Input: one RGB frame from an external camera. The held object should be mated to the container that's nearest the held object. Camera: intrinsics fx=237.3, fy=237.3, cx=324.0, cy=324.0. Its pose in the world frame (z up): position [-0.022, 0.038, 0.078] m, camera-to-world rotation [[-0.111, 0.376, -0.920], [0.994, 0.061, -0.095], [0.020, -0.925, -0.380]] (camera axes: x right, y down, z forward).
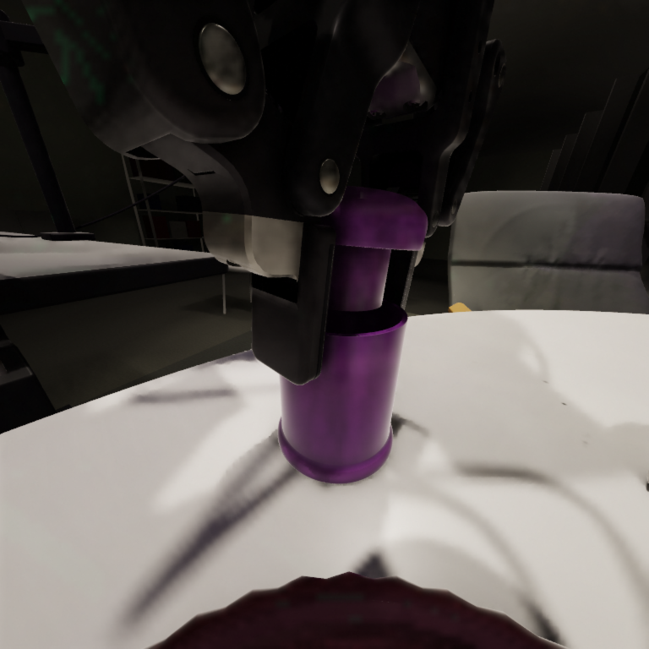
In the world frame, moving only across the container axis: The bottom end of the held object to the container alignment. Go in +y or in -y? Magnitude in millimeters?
+y, 1.2 mm
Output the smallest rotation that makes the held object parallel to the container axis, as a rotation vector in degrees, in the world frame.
[3, 2, 0]
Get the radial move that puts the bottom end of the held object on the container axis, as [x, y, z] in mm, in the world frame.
[2.0, 1.2, 0.0]
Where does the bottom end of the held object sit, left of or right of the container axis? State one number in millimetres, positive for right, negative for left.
-1.1
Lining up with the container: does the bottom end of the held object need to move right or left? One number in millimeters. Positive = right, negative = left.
1.1
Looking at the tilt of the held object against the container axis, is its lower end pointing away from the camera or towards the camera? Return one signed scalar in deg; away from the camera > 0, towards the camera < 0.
-2
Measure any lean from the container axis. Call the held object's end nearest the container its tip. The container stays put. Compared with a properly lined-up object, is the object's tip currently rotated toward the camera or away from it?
The tip is rotated 2° toward the camera.
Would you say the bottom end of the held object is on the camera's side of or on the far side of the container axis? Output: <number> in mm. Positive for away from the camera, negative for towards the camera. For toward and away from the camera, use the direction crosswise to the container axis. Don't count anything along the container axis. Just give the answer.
2.0
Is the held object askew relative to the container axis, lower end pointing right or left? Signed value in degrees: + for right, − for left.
-4
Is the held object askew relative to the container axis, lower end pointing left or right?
left
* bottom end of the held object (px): (337, 297)
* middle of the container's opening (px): (340, 308)
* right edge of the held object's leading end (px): (381, 302)
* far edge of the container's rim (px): (341, 293)
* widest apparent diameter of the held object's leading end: 88 px
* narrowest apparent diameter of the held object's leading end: 21 px
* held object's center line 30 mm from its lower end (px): (348, 197)
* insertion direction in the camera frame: [-0.02, 0.92, 0.38]
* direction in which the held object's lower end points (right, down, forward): [-0.08, 0.93, 0.35]
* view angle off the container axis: 72 degrees
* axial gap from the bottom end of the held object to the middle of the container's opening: 3.1 mm
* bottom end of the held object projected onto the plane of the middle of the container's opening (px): (337, 306)
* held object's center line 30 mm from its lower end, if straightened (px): (342, 196)
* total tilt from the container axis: 4 degrees
